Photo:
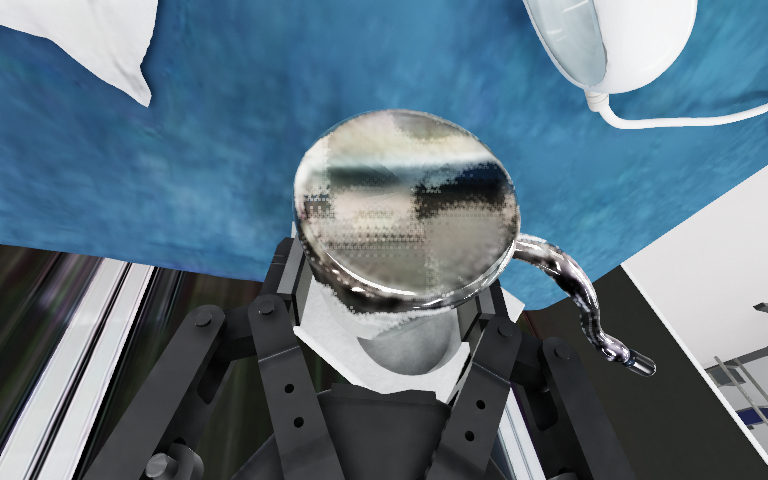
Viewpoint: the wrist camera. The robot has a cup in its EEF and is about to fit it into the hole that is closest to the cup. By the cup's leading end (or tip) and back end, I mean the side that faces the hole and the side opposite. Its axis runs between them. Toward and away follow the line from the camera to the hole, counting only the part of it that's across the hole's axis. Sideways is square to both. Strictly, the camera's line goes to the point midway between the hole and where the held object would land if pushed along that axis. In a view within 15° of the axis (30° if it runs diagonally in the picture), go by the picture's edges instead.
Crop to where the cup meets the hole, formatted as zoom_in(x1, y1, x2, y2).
zoom_in(210, 70, 550, 410)
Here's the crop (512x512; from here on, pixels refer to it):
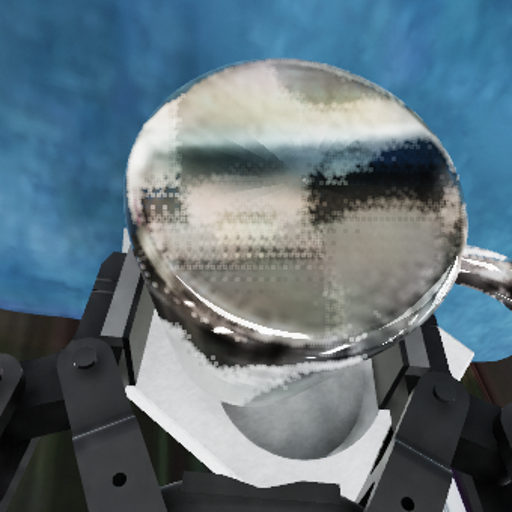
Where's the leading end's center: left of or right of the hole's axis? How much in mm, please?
Left, 23.0 mm
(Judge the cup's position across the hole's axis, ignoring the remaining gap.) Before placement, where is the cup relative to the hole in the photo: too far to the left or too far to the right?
It's too far to the left.
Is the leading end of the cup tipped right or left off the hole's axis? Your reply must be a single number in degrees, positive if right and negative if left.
0
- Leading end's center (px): (251,323)
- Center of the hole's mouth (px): (301,364)
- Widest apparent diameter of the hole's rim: 181 px
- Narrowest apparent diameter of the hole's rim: 169 px
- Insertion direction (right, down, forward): [-0.13, 0.44, 0.89]
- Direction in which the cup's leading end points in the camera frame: [-0.13, 0.44, 0.89]
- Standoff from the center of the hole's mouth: 17.3 mm
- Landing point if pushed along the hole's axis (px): (246,337)
